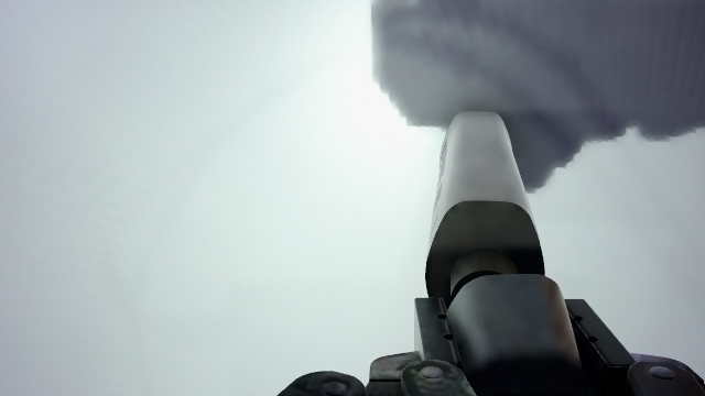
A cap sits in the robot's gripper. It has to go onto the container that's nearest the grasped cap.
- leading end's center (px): (502, 339)
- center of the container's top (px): (486, 302)
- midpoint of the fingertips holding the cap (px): (495, 335)
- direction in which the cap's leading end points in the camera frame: [0.01, -0.62, 0.78]
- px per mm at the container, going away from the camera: 3.4
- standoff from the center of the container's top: 8 mm
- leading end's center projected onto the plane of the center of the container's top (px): (500, 321)
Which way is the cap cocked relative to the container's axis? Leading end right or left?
left
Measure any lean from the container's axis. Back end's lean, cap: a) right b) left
a
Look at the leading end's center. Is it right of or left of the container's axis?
right
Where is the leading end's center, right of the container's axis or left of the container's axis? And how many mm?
right, 3 mm
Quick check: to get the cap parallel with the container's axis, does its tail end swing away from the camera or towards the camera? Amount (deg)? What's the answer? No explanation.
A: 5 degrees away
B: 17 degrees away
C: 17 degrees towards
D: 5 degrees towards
C
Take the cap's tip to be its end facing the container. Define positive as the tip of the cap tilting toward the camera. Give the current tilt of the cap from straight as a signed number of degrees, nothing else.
17
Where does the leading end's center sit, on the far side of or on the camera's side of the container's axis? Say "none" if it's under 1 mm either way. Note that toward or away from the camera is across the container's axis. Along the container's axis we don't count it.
far side
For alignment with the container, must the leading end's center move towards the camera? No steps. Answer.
yes
